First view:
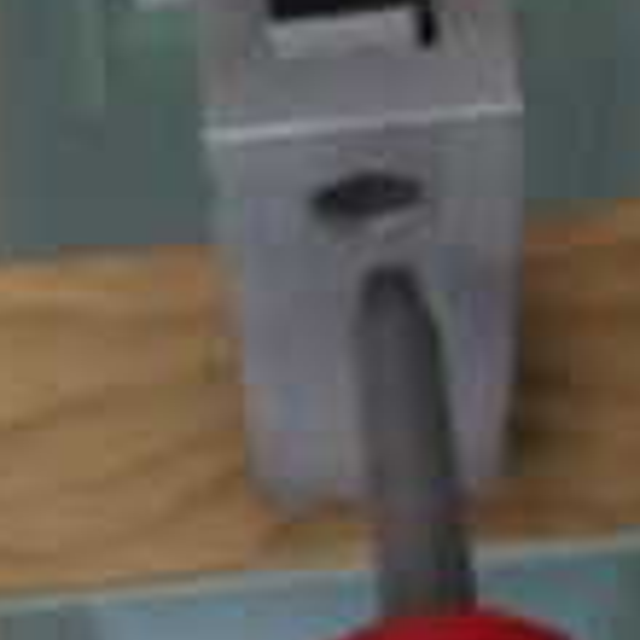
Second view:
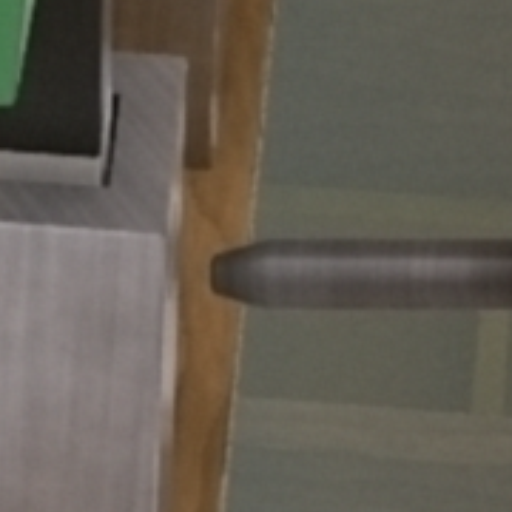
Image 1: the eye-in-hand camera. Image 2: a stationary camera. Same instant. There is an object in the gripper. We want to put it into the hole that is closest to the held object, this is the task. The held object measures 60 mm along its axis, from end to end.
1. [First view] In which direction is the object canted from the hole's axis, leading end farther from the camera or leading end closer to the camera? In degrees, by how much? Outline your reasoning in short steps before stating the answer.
If it were straight, the object would be seen about 67° from end-on
It's seen about 60° from end-on
Its rear end leans 67 - 60 = 7° closer to the camera, so its leading end points farther from the camera
Answer: Farther, 7°

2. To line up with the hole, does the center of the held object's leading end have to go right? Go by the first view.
No

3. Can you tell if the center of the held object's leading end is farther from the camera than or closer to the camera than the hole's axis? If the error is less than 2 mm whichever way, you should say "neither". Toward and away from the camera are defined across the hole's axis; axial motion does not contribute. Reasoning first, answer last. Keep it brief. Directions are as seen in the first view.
The first view: leading end at x=386, y=274, hole at x=368, y=204
The second view: leading end at x=211, y=274, hole at x=172, y=245
Let g be the gap along the axis, d the offset away from the first view's camera, and s the offset to the right in the first view
s ≈ 0.7 mm
In the first view it looks 4.7 mm out along the axis: 0.91 g + 0.42 d = 4.7
In the second view it looks 2.1 mm across the axis (down is positive): 0.64 d - 0.77 s = 2.1
Solving: g = 3.3 mm, d = 4.1 mm
Answer: Farther
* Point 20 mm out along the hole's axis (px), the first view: x=402, y=501
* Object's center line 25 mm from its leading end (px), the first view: x=431, y=636
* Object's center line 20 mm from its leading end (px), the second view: x=456, y=274
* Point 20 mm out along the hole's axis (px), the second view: x=418, y=264
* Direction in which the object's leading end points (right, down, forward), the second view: [-0.99, 0.00, 0.17]
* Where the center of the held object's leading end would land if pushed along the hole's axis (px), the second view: x=171, y=271
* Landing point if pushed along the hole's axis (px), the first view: x=381, y=229
